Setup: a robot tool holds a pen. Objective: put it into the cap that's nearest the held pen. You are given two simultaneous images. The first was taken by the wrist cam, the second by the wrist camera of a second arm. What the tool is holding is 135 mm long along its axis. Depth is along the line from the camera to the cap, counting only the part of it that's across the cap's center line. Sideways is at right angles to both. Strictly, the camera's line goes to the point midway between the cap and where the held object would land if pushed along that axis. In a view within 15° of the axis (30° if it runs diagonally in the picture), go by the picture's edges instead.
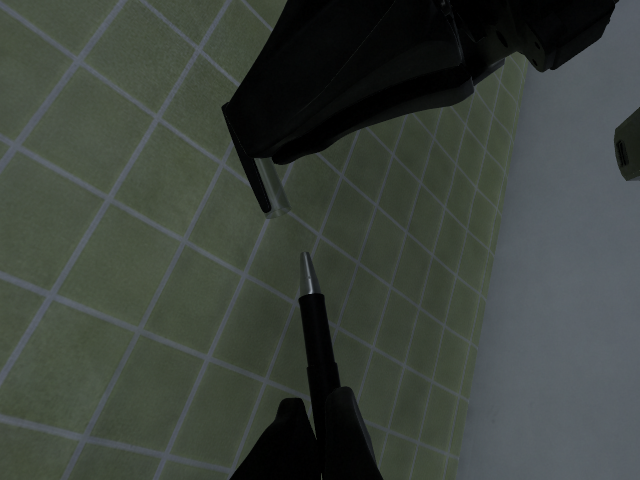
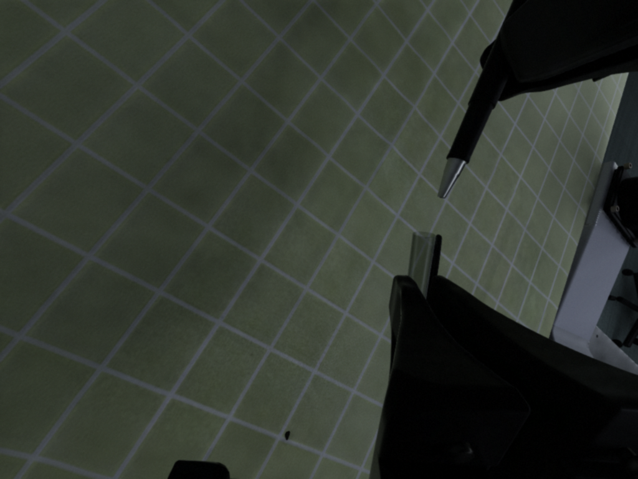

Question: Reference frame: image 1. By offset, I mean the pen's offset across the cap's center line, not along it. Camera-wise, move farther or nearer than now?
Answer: Farther
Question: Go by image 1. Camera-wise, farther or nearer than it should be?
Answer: Nearer
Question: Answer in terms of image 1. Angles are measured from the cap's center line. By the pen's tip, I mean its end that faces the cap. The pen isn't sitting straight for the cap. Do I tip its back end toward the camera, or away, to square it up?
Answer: Away
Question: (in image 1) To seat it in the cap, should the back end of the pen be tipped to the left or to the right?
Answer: right
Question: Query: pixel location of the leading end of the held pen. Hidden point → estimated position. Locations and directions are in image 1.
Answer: (304, 253)
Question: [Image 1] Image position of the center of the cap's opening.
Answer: (278, 213)
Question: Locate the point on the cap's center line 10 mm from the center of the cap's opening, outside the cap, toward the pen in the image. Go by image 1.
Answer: (289, 239)
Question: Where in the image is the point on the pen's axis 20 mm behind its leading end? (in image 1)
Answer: (313, 311)
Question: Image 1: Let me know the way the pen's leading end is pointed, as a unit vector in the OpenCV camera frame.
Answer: [-0.15, -0.91, 0.39]
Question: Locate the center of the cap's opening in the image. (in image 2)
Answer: (424, 234)
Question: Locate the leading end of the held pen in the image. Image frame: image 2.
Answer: (440, 197)
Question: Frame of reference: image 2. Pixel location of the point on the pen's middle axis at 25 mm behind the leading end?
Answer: (467, 136)
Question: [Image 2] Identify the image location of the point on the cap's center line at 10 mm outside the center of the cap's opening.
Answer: (427, 212)
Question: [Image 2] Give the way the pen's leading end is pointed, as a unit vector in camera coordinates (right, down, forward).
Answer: [-0.32, 0.93, 0.19]
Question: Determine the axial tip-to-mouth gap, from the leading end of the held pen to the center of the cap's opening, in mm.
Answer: 17.2
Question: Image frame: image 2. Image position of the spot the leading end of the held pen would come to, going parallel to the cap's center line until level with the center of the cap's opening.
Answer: (434, 237)
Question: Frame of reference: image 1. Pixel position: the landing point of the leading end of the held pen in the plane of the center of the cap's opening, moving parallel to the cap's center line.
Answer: (285, 206)
